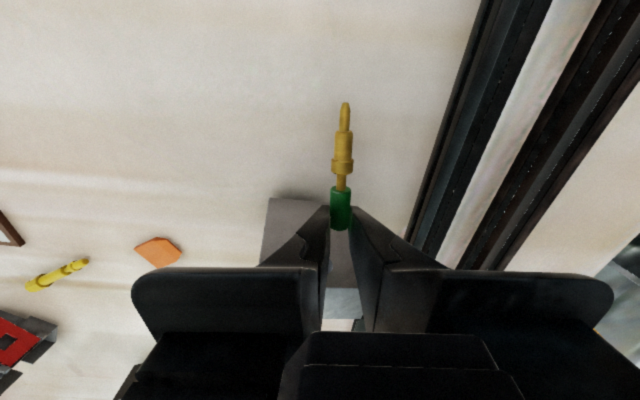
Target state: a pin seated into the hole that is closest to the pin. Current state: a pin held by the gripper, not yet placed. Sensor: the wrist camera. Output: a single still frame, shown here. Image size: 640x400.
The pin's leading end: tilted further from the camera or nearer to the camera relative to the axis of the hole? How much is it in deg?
Nearer, 5°
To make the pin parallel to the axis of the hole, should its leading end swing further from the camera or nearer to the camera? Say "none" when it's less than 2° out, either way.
Further
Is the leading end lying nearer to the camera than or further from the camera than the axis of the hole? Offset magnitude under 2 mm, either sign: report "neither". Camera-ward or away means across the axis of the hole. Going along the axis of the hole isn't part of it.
Further
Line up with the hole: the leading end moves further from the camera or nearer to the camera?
Nearer
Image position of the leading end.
[338, 226]
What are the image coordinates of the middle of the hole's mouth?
[319, 264]
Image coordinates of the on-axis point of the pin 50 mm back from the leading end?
[344, 118]
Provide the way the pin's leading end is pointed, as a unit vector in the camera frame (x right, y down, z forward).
[-0.01, 0.90, 0.44]
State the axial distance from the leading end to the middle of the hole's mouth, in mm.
22.3 mm
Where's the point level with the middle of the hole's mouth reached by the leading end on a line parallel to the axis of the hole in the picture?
[329, 257]
